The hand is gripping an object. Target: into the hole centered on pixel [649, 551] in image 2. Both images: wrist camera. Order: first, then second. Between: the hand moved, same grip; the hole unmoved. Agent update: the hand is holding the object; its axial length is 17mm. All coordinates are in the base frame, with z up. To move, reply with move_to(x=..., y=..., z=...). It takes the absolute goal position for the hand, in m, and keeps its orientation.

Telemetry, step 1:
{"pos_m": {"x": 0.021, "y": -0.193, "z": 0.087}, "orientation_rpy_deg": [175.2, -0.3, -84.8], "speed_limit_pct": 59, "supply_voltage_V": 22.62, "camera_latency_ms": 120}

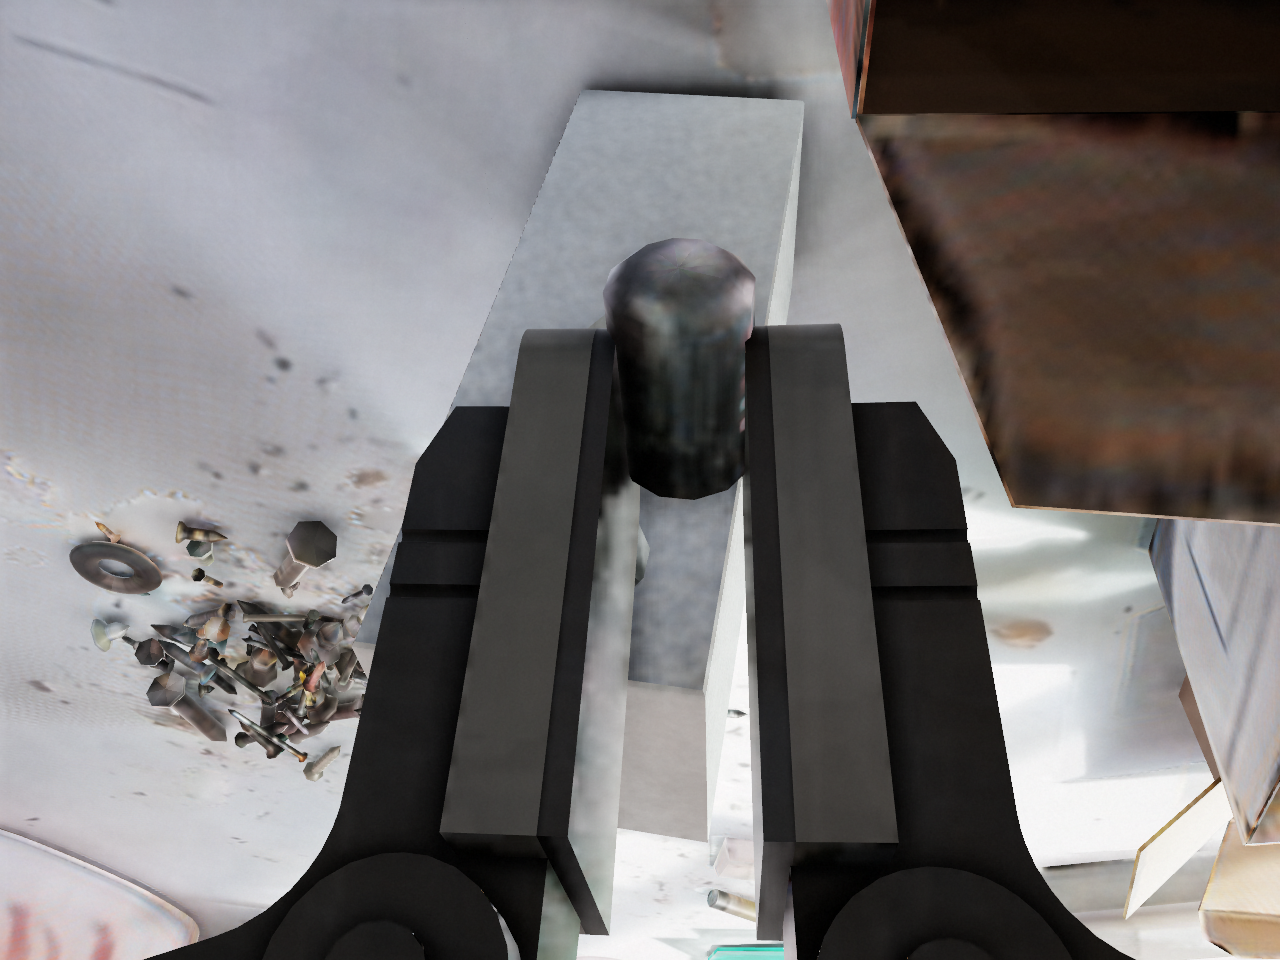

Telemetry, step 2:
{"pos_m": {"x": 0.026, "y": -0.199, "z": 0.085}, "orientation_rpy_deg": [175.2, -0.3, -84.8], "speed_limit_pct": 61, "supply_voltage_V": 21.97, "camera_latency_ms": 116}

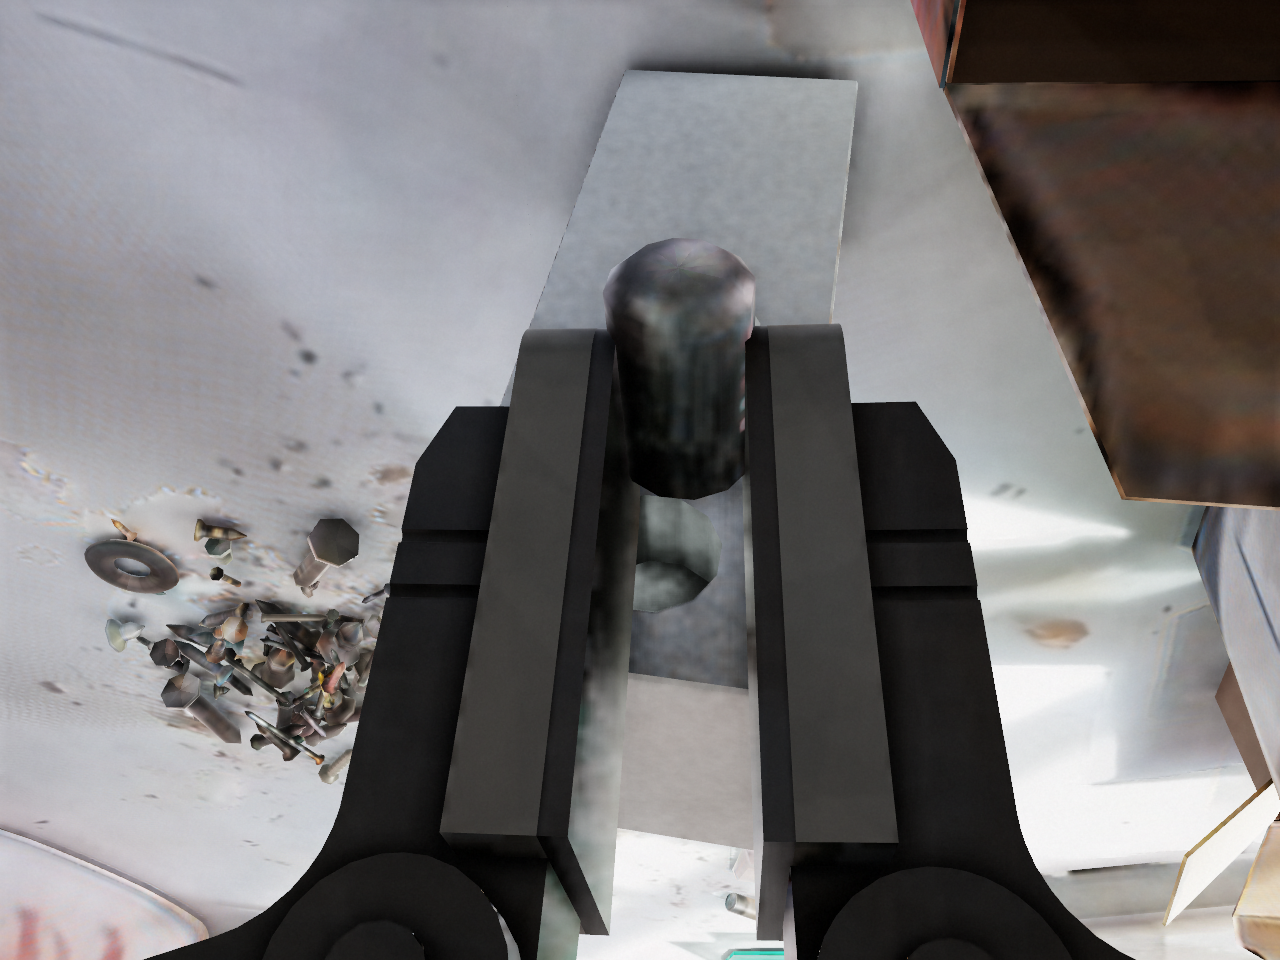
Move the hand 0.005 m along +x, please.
move_to(x=0.031, y=-0.199, z=0.085)
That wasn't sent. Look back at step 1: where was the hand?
{"x": 0.021, "y": -0.193, "z": 0.087}
